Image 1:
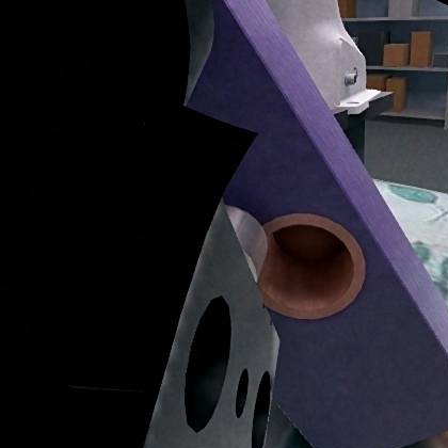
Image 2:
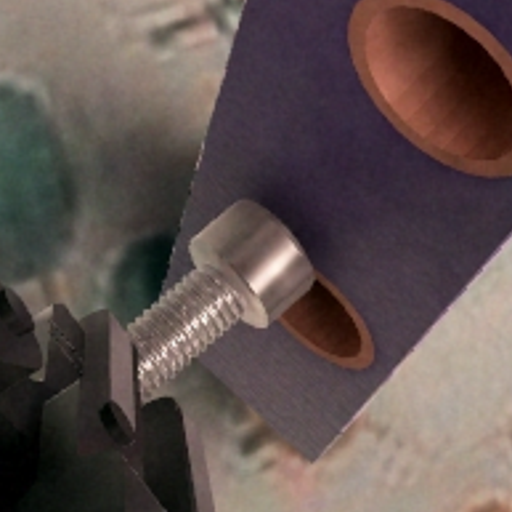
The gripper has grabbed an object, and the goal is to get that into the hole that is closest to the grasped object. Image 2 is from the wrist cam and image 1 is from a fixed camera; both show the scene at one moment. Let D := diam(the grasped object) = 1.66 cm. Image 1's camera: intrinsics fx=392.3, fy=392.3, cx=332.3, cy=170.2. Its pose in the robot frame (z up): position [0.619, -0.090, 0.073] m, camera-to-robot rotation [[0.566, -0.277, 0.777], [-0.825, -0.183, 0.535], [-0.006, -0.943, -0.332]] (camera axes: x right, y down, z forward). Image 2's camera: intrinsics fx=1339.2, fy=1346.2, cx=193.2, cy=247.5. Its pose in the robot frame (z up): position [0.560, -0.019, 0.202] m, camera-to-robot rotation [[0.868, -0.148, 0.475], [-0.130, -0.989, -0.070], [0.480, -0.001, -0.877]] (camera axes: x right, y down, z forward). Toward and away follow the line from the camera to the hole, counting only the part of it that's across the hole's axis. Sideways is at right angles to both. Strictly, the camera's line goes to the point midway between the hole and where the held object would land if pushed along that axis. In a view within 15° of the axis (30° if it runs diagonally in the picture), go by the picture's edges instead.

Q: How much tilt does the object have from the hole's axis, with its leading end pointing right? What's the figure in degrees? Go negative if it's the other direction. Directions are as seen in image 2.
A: 4.2
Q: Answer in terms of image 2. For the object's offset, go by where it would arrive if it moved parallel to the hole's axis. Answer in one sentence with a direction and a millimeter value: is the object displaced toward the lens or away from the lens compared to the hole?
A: It is displaced 13.0 mm toward the lens.
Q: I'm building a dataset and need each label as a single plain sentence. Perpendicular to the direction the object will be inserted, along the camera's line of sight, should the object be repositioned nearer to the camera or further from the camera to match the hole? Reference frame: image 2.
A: It should be repositioned further from the camera.
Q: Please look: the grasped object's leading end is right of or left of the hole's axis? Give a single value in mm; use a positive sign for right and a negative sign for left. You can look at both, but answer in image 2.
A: -10.6
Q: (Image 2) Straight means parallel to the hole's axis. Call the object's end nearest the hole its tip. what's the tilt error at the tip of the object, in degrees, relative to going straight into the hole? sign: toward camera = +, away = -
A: +5.6°
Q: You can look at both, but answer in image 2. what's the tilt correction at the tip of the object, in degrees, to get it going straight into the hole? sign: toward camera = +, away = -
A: -5.6°
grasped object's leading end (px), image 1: (227, 238)
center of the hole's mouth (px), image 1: (304, 269)
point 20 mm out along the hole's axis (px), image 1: (289, 340)
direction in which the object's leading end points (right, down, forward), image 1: [0.07, -0.44, 0.89]
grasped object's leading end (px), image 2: (277, 241)
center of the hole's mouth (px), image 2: (309, 308)
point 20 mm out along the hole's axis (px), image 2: (224, 397)
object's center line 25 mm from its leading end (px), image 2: (150, 351)
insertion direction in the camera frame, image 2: [0.67, -0.65, 0.37]
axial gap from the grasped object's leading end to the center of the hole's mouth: 1.4 mm
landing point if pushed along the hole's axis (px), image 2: (283, 235)
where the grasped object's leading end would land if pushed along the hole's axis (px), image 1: (229, 235)
